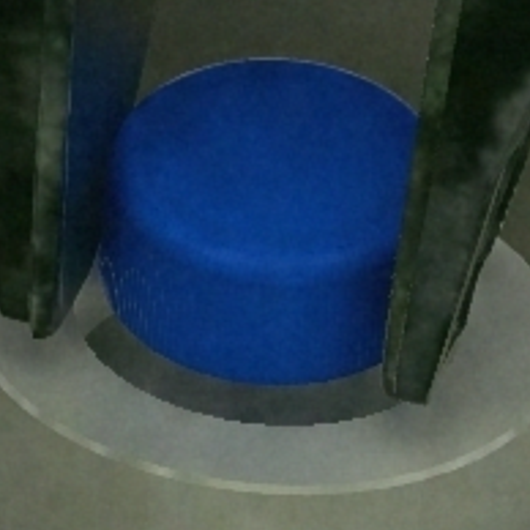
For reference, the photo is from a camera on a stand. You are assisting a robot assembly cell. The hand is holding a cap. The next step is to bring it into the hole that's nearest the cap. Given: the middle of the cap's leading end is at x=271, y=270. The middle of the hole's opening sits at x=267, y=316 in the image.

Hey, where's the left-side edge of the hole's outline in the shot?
x=75, y=297
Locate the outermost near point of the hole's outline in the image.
x=256, y=424
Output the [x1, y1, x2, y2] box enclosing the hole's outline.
[74, 211, 458, 425]
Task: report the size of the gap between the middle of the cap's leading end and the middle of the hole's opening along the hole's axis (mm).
5
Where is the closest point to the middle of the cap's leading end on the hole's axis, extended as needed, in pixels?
x=271, y=273
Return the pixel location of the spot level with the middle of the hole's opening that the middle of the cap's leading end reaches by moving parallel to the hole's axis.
x=267, y=313
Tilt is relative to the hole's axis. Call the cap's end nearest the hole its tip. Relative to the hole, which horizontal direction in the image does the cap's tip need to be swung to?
Left
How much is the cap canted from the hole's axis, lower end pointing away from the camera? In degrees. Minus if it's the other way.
8
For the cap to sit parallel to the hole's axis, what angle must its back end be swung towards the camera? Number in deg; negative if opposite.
-8
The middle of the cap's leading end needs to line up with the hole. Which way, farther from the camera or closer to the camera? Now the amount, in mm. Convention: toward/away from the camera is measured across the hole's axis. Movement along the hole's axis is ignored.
0 mm
